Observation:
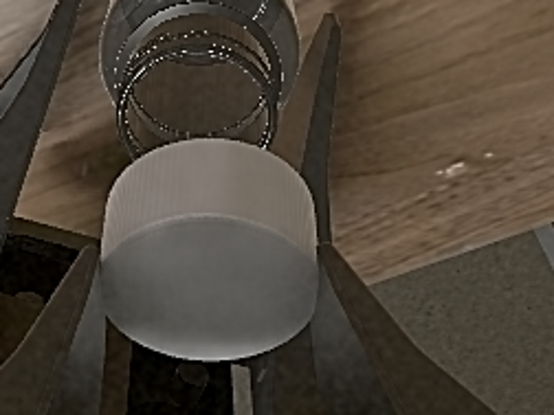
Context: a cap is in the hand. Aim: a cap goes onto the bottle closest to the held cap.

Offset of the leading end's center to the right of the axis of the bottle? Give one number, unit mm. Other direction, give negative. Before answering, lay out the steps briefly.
Leading end at (209, 218), bottle at (196, 122)
Gap along the axis ≈ 27.7 mm
Pushed straight on, it lands at (210, 140)
Its miss has a component of 14.5 px to the right
Scale that way ≈ 4.88 px/mm
Offset = 14.5 / 4.88 = 3.0 mm
Answer: 3.0

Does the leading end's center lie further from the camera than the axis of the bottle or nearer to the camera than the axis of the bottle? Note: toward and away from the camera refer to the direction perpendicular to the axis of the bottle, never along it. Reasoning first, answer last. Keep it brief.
Leading end at (209, 218), bottle at (196, 122)
Gap along the axis ≈ 27.7 mm
Pushed straight on, it lands at (210, 140)
Its miss has a component of 18.2 px further from the camera
Scale that way ≈ 4.28 px/mm
Offset = 18.2 / 4.28 = 4.3 mm
Answer: further

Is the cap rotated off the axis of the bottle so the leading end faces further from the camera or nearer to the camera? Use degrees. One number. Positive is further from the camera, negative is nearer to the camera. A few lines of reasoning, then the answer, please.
If it were straight, the cap would be seen about 35° from end-on
It's seen about 44° from end-on
Its tail end leans 44 - 35 = 9° further from the camera, so its leading end points nearer to the camera
Answer: -9
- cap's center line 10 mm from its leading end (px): (208, 259)
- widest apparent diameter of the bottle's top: 163 px
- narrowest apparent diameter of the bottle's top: 144 px
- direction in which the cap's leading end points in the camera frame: [0.07, -0.73, 0.68]
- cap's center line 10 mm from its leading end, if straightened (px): (208, 252)
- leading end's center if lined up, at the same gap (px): (193, 198)
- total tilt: 9°
